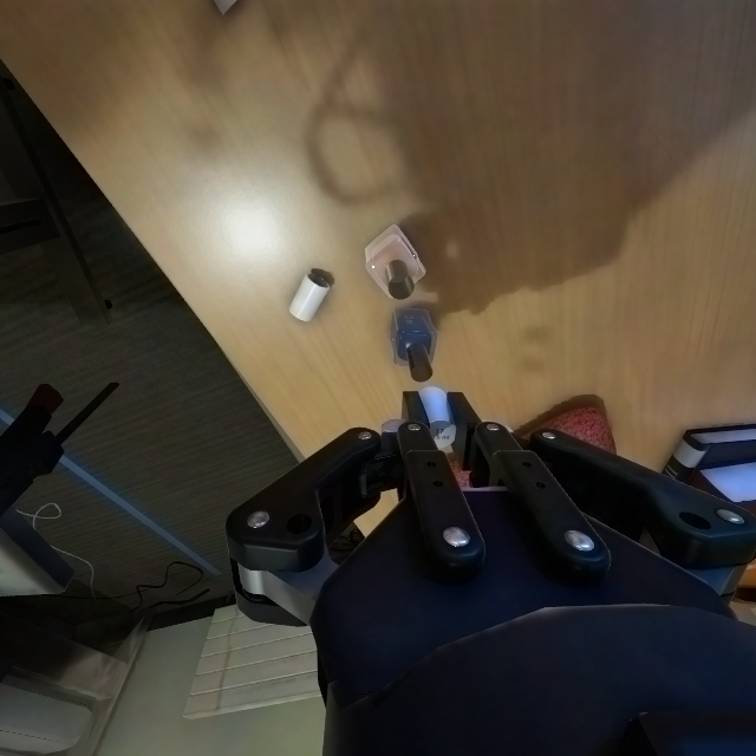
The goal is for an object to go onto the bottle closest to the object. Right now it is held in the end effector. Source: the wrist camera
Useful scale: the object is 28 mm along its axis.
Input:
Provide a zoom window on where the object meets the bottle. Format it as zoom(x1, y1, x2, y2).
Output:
zoom(350, 320, 490, 460)
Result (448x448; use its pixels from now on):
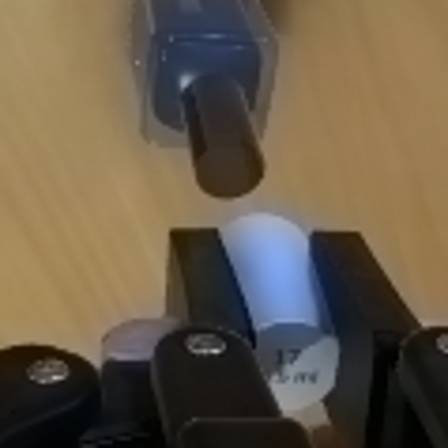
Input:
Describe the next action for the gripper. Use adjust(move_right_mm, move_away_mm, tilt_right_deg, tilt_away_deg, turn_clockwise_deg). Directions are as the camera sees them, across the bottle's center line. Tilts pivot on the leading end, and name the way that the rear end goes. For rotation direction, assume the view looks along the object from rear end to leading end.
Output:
adjust(-0.3, 1.7, 1, 5, 0)
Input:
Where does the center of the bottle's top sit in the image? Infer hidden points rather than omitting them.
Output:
[230, 170]
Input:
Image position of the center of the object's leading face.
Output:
[256, 258]
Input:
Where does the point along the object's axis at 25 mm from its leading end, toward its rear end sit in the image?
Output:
[282, 357]
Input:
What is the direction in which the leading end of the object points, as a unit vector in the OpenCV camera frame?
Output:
[-0.01, -0.50, 0.87]
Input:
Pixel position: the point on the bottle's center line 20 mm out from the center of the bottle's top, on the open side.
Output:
[248, 236]
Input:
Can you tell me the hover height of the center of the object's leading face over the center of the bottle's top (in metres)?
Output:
0.028 m
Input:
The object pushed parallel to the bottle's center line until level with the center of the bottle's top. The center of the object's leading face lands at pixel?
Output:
[230, 162]
